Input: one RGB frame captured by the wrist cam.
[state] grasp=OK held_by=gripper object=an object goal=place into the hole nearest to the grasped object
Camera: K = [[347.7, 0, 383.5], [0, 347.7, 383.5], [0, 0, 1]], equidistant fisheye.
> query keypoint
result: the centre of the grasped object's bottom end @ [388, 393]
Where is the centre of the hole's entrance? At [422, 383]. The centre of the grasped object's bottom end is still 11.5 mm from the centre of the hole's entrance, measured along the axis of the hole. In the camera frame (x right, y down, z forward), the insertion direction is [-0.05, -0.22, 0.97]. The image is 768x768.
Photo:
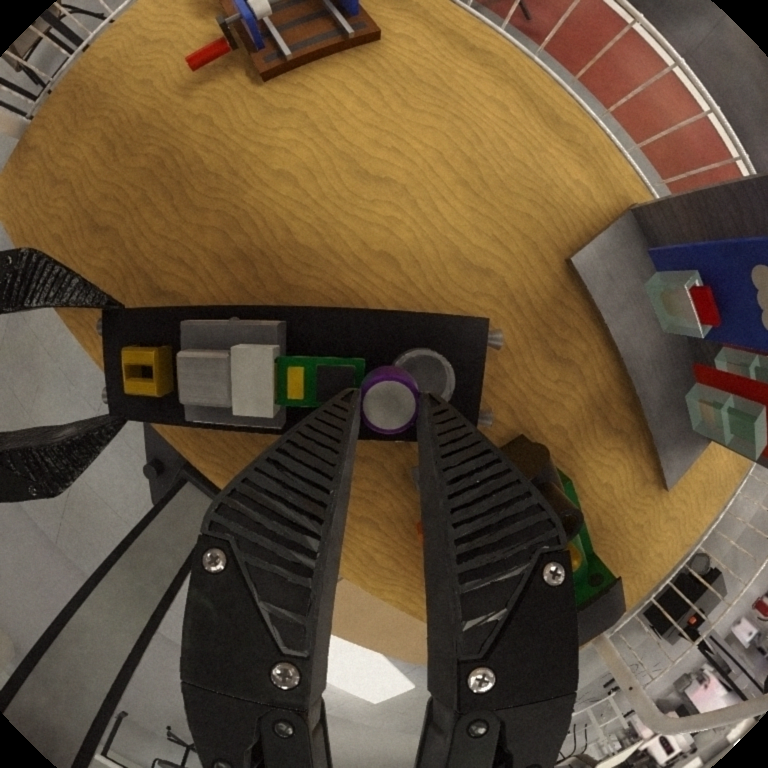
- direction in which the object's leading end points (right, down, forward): [0.01, -0.31, 0.95]

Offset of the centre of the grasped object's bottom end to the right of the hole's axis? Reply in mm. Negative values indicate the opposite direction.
-12.2

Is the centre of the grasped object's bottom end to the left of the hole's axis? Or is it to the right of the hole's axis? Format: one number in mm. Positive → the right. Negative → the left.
-12.2
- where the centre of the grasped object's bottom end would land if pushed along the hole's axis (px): [386, 385]
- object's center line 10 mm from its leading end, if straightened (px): [391, 402]

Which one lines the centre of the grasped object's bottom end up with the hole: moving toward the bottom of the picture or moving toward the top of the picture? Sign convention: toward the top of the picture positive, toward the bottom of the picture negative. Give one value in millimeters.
0.6
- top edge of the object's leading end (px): [389, 365]
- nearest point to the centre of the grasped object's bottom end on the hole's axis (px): [428, 391]
